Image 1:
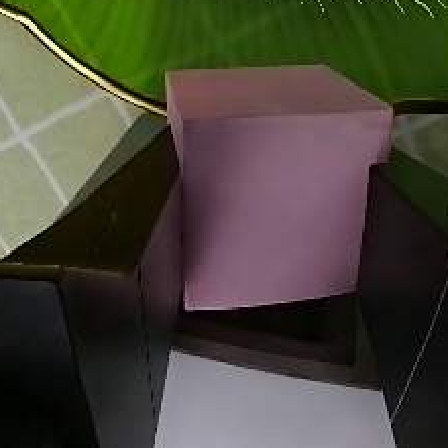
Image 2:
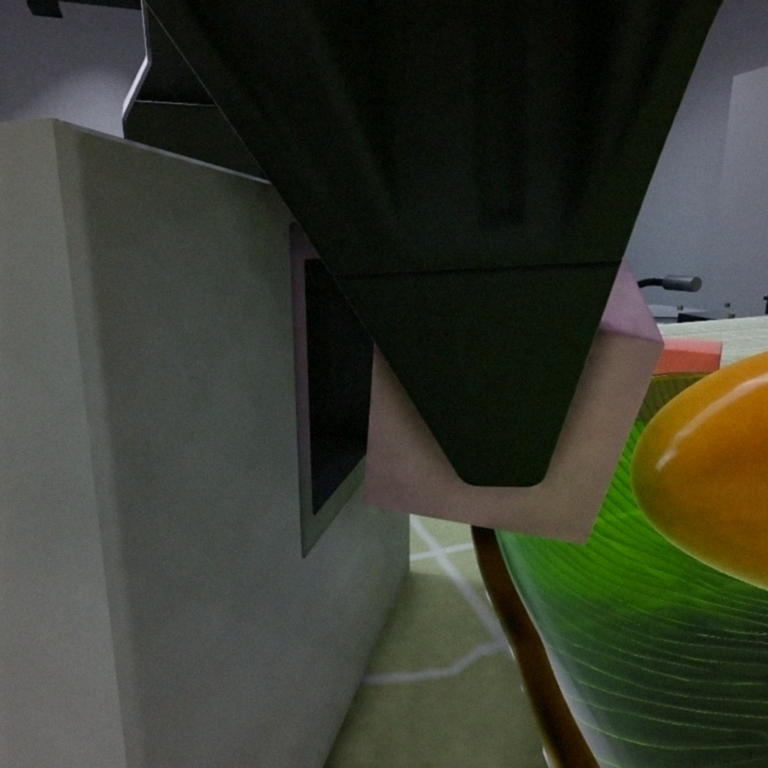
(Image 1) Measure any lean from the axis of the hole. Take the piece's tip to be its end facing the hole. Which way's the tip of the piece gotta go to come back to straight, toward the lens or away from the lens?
Away
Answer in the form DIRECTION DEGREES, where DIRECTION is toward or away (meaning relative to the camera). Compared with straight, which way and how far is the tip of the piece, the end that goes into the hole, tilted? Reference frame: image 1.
toward 8
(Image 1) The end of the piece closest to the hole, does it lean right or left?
It leans right.
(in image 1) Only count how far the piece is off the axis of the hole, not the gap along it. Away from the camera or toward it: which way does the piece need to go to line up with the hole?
away
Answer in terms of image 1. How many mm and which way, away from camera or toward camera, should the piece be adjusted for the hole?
3.0 mm away from the camera.
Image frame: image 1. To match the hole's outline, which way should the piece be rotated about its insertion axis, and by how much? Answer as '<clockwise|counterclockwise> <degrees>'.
clockwise 20
